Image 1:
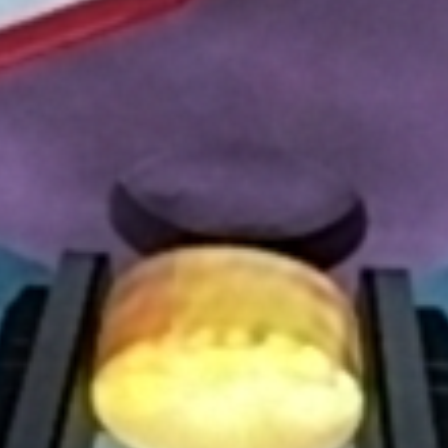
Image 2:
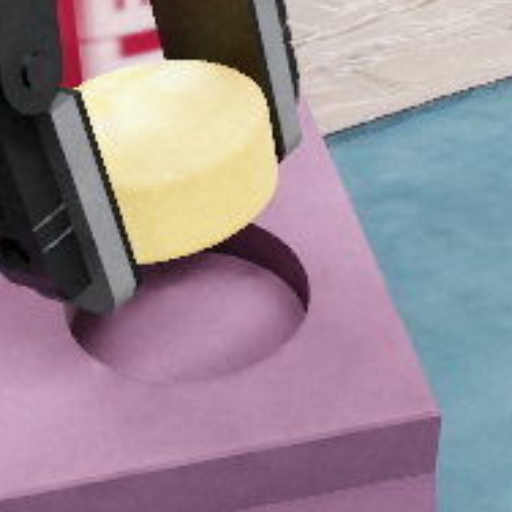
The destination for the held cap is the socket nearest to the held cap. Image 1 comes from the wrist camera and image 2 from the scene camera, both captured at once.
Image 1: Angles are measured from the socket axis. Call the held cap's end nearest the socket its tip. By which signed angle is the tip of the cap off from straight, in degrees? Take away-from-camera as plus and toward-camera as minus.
+10°

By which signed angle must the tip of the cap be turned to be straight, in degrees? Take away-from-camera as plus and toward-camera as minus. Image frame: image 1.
-10°

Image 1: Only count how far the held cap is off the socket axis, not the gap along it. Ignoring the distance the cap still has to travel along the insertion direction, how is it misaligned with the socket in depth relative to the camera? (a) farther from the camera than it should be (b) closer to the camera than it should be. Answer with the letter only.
b

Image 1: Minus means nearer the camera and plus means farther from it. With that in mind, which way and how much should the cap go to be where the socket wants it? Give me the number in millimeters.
+3.2 mm

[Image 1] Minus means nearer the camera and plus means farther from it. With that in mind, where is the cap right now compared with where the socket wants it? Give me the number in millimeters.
-3.2 mm
